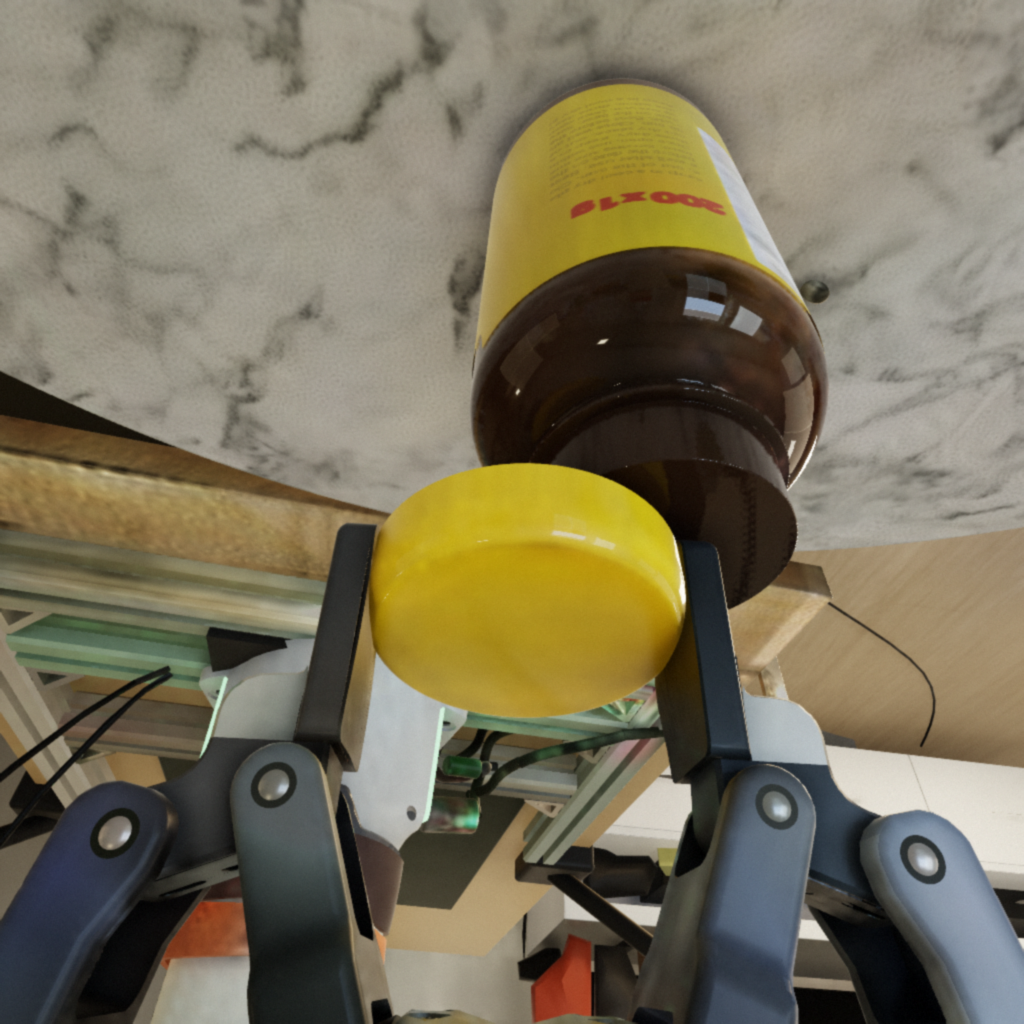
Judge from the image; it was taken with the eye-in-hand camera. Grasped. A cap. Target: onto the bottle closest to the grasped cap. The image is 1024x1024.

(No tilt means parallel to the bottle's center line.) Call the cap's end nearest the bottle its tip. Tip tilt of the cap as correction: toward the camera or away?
As correction, the tip should be tilted 2.0° toward the camera.
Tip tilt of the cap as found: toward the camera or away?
As found, the tip is tilted 2.0° away from the camera.
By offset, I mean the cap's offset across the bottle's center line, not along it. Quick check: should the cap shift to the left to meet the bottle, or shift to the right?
It should shift to the right.
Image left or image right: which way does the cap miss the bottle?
Image left
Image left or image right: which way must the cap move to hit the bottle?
Image right
